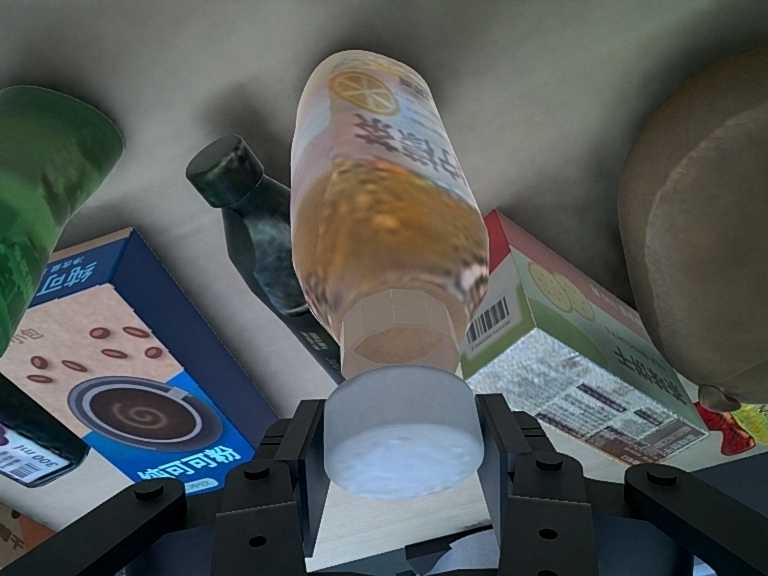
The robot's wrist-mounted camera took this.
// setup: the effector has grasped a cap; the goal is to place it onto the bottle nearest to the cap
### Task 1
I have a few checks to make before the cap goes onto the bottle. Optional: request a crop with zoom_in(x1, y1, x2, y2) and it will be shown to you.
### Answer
zoom_in(280, 250, 530, 500)
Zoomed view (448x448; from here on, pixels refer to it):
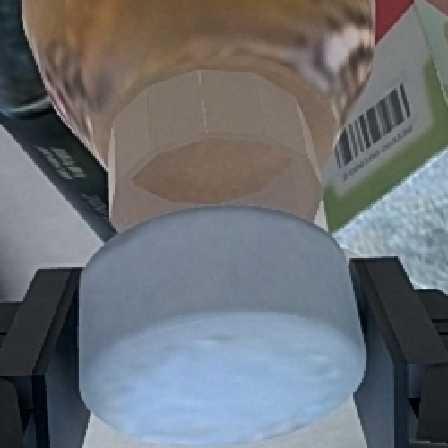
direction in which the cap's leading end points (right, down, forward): [-0.07, -0.73, 0.68]
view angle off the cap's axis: 59°
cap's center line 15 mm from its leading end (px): [222, 377]
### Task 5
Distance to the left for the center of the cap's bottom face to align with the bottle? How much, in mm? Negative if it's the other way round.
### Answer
-2
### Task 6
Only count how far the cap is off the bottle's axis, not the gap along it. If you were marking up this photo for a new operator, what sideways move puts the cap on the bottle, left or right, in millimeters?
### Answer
Right, 2 mm
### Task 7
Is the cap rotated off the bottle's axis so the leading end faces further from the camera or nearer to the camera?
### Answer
nearer
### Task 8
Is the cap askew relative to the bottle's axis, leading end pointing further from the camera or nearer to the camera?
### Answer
nearer
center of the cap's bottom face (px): [213, 280]
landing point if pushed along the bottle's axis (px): [205, 208]
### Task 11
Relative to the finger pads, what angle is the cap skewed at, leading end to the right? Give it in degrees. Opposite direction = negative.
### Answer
-4
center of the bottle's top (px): [217, 207]
